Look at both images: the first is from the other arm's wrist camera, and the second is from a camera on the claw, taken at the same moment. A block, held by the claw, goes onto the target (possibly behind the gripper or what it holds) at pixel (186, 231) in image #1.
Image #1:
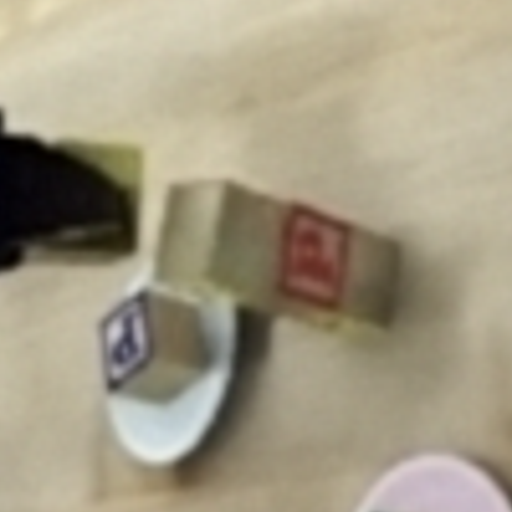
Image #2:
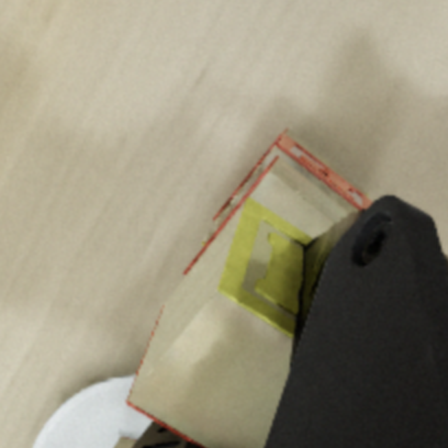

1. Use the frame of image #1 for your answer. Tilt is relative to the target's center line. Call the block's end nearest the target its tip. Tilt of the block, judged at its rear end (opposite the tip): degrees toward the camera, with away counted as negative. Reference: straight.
-16°
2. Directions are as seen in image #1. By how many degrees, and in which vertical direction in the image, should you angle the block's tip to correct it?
14° down
